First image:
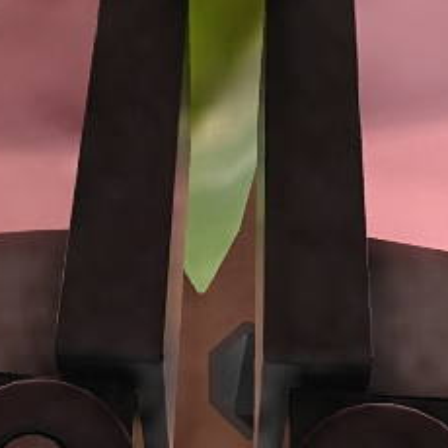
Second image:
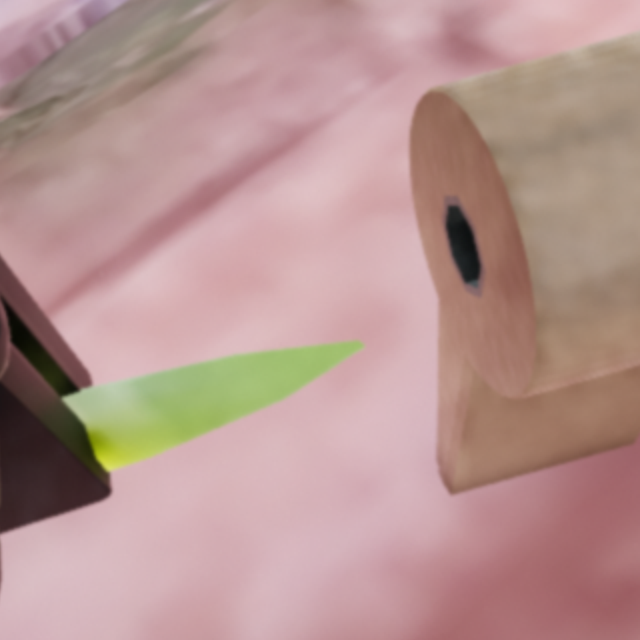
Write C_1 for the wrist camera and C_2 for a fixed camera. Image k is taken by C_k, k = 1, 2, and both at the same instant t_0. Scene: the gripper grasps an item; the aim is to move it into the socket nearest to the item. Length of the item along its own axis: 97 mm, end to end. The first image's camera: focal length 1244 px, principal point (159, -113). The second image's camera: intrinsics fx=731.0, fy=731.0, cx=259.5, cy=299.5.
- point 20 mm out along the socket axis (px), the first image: (281, 311)
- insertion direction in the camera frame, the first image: [-0.02, 0.67, 0.74]
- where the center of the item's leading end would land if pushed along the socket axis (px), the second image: (485, 309)
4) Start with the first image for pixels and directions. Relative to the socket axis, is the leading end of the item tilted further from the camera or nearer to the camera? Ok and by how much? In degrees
nearer, 1.5°
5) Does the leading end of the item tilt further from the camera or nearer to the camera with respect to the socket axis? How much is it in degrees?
nearer, 1.5°
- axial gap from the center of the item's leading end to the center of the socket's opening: 16.9 mm
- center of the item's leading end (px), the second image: (364, 343)
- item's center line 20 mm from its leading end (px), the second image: (221, 388)
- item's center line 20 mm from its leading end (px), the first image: (205, 199)
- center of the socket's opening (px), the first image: (266, 379)
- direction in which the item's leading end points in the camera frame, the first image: [0.00, 0.69, 0.72]
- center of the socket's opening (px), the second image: (462, 246)
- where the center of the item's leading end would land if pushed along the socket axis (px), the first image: (195, 348)
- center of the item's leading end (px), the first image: (200, 289)
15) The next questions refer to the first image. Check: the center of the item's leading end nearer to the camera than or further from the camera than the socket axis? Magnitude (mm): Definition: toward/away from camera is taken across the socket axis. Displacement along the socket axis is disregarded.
further, 2.0 mm
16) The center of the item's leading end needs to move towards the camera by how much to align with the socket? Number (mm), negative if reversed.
+2.0
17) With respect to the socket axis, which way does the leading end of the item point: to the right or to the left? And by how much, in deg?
right, 1.5°
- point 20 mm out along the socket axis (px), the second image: (322, 285)
